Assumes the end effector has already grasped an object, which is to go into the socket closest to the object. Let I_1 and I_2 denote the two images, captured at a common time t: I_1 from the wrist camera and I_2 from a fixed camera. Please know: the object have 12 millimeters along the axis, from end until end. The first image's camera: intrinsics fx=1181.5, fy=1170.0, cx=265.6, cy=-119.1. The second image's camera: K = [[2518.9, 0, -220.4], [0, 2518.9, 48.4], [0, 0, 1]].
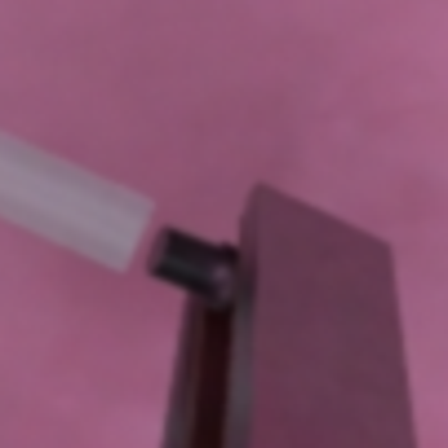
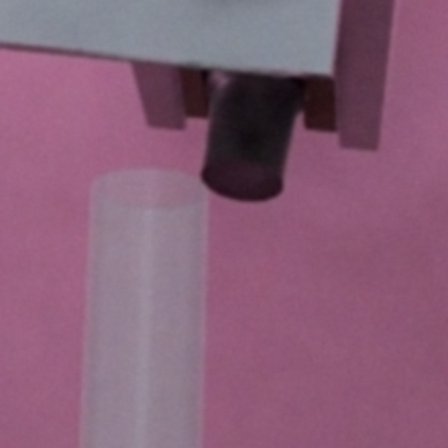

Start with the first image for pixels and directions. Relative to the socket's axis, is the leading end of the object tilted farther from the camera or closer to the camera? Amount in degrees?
12 degrees closer
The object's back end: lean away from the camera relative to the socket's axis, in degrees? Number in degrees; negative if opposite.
12
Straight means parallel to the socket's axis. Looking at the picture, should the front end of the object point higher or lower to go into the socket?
higher
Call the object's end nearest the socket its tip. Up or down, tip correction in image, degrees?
Up 3°
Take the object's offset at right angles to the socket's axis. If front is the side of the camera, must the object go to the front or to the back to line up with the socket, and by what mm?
To the front, 10 mm.
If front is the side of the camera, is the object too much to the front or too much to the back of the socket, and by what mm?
Too much to the back, 10 mm.
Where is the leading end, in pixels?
(157, 249)
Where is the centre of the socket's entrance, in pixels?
(139, 237)
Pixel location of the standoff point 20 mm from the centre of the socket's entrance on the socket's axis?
(281, 301)
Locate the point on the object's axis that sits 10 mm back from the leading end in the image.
(222, 275)
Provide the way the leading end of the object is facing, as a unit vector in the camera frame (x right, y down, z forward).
[-0.87, -0.43, -0.24]
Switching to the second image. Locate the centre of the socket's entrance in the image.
(149, 189)
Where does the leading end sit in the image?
(242, 180)
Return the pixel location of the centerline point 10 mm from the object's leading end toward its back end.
(257, 82)
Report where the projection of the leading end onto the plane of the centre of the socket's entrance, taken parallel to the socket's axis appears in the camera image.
(241, 219)
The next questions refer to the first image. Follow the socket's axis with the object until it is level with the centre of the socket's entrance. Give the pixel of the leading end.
(134, 239)
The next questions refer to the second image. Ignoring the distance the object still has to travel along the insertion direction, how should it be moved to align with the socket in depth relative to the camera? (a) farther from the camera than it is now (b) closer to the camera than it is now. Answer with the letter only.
b
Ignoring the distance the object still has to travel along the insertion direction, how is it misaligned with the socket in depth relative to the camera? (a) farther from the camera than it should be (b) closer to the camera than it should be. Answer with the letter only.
a
